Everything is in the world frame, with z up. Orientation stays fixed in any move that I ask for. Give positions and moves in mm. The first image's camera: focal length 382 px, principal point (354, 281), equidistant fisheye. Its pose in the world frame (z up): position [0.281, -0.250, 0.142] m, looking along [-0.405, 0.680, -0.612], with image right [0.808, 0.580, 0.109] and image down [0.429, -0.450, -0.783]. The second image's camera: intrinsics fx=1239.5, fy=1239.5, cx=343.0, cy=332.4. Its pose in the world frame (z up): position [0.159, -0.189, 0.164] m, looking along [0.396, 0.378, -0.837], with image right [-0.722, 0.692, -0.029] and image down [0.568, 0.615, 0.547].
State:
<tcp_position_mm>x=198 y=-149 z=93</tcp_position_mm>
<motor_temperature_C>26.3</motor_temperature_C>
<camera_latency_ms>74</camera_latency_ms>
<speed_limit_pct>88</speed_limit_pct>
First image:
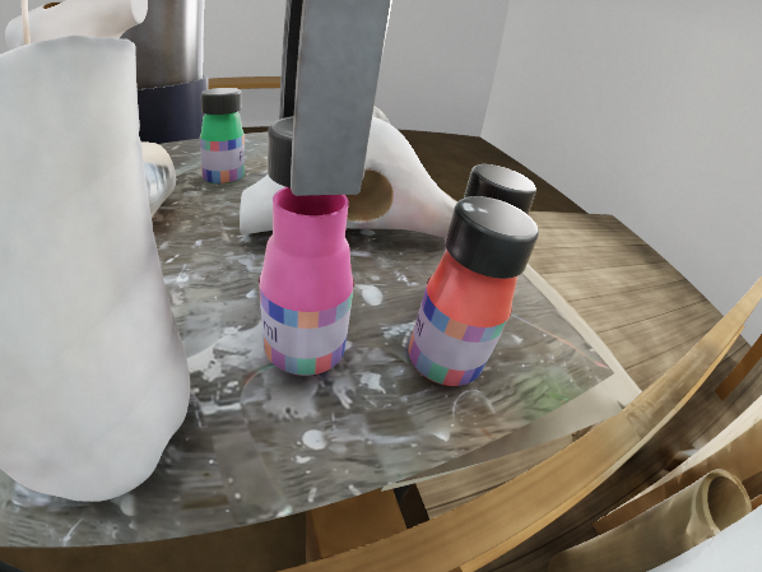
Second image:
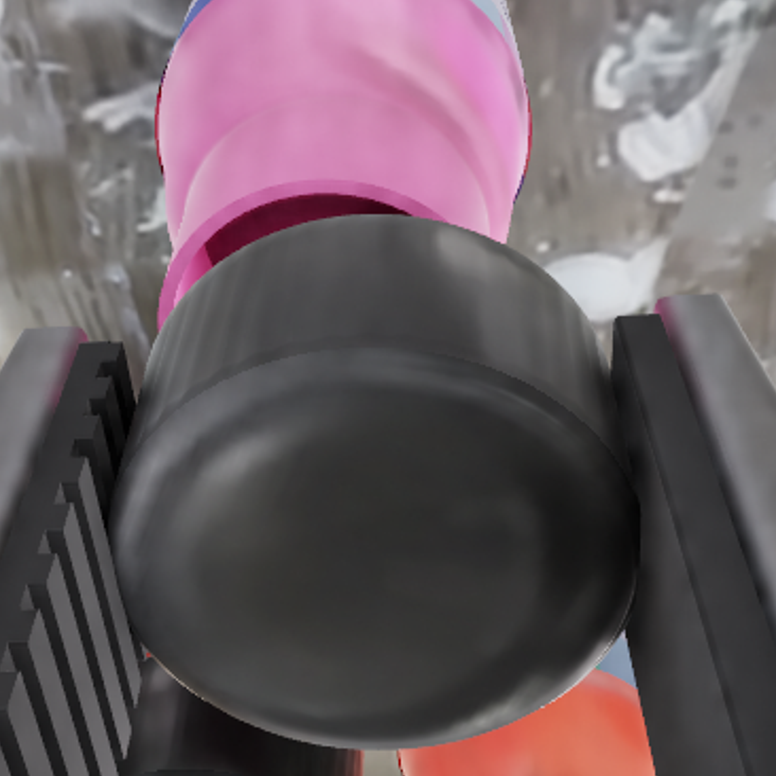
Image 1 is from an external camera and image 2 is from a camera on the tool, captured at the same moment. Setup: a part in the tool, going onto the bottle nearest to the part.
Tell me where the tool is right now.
x=198 y=-149 z=93
